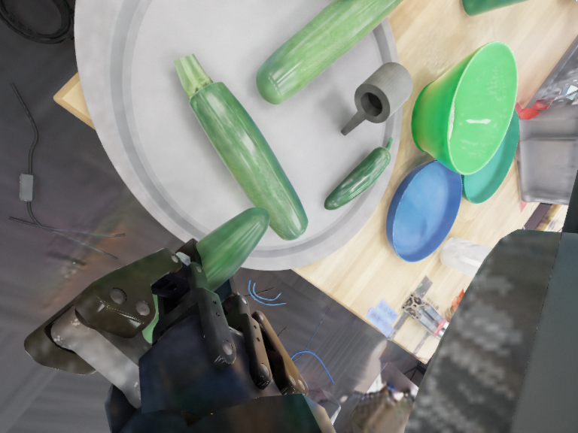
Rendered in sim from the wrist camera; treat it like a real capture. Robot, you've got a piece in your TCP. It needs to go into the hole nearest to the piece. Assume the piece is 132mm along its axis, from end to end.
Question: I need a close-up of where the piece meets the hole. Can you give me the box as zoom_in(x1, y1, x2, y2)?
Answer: zoom_in(130, 0, 450, 320)
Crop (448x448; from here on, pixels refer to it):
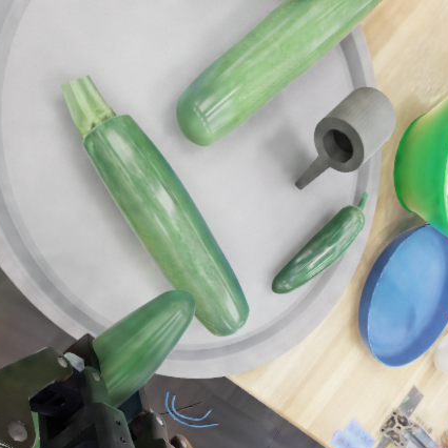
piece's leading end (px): (191, 293)
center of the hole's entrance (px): (337, 146)
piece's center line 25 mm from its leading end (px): (159, 324)
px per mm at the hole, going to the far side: 1.1
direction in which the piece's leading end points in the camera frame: [0.72, -0.69, 0.06]
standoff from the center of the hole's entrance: 0.1394 m
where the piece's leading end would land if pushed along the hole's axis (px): (349, 142)
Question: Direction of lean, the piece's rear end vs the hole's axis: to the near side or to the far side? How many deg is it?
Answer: 5 deg to the far side
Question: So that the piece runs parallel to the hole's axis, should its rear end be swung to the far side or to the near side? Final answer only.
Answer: near side
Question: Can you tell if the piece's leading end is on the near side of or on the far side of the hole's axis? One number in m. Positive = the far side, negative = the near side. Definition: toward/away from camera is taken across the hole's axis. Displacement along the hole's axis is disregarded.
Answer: -0.0100
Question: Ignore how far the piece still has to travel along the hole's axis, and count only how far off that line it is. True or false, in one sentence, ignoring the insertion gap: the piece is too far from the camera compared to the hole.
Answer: False, it is not too far from the camera.
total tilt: 5 deg
